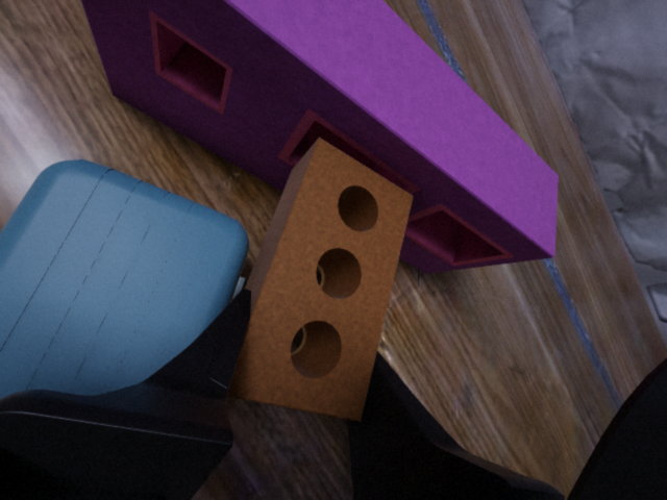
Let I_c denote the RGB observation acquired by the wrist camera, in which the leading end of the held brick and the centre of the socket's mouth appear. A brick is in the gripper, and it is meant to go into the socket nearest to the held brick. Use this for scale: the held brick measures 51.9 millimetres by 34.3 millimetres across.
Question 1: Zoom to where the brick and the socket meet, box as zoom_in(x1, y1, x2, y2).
zoom_in(140, 0, 550, 410)
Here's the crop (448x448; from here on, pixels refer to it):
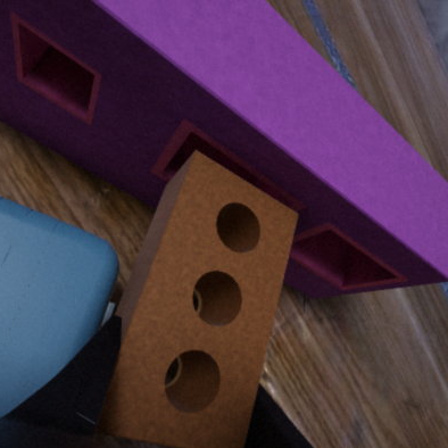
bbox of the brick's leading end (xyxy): [165, 148, 299, 233]
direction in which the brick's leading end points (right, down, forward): [0.28, -0.91, 0.29]
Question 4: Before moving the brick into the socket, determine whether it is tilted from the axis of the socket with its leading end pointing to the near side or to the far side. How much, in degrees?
3 degrees to the near side
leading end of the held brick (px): (230, 199)
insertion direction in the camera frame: [0.31, -0.89, 0.34]
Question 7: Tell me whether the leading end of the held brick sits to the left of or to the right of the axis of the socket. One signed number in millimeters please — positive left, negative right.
-4.0
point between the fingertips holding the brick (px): (173, 349)
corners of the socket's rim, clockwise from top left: (191, 130), (294, 203), (247, 227), (160, 173)
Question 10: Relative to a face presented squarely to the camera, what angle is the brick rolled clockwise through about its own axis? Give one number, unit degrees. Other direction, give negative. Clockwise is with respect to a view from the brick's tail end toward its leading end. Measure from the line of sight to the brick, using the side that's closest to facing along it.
22
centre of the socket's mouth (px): (224, 188)
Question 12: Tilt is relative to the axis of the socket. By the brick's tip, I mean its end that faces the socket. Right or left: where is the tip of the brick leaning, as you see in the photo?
left
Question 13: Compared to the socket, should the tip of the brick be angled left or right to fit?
Right.
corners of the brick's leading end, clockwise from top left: (196, 148), (299, 213), (253, 233), (165, 185)
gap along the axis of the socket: 4.6 mm
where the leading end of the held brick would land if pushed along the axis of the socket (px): (233, 190)
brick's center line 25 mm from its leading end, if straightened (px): (212, 246)
